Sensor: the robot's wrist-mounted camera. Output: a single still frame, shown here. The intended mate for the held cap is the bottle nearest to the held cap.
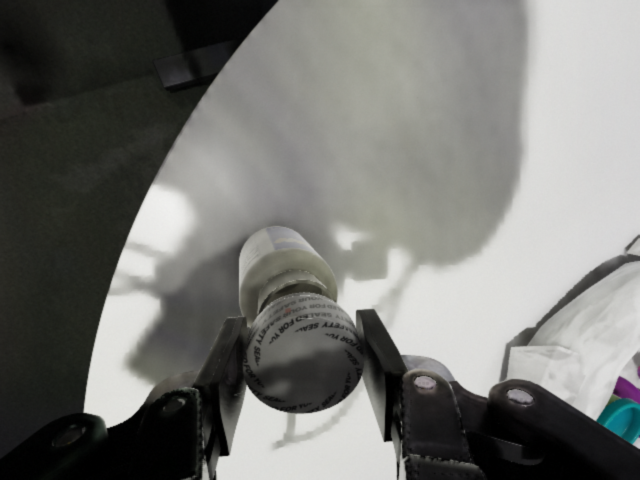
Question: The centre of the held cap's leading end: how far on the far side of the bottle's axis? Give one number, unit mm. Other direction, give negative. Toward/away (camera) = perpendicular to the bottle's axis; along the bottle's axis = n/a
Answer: 3

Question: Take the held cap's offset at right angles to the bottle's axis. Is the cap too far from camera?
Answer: Yes

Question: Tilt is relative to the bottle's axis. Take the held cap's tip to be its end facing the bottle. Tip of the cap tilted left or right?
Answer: Right

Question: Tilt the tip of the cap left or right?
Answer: Left
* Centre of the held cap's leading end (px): (303, 335)
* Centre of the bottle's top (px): (299, 319)
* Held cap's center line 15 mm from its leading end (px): (303, 363)
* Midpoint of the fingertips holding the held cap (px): (303, 333)
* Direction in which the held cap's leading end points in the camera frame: [-0.07, -0.34, 0.94]
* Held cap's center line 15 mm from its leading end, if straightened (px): (312, 358)
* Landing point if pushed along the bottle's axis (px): (299, 325)
